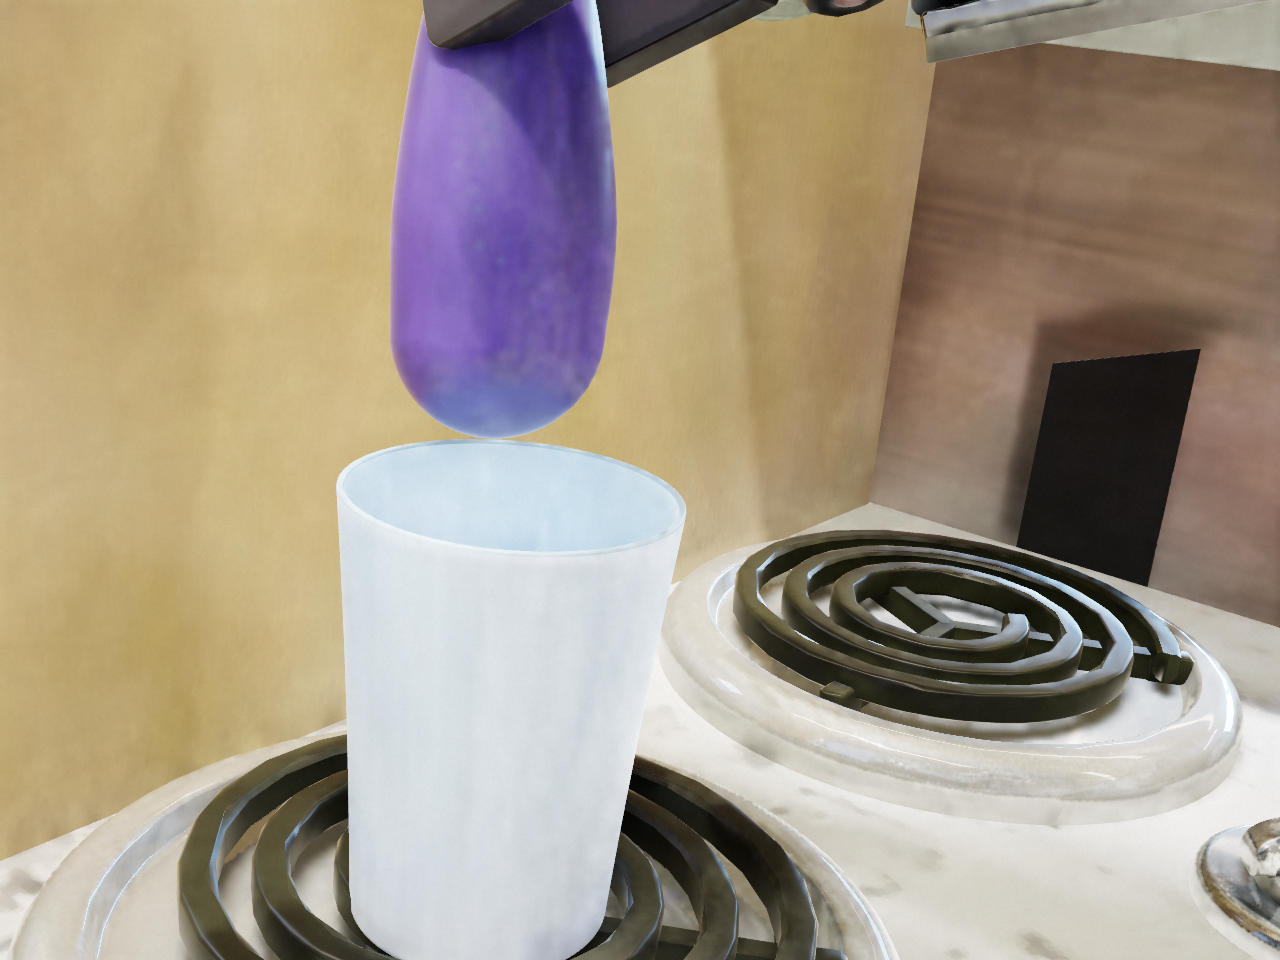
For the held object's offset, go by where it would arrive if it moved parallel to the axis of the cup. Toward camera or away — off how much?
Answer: 7.9 mm away from the camera.
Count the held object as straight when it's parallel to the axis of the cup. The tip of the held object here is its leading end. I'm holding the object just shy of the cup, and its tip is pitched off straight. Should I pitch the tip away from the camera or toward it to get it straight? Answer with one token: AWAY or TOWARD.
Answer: AWAY
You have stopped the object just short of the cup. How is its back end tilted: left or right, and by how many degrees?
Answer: Left, 3°
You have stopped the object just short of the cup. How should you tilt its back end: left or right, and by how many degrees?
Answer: Right, 3°
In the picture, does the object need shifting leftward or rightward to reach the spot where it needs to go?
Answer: It needs shifting rightward.
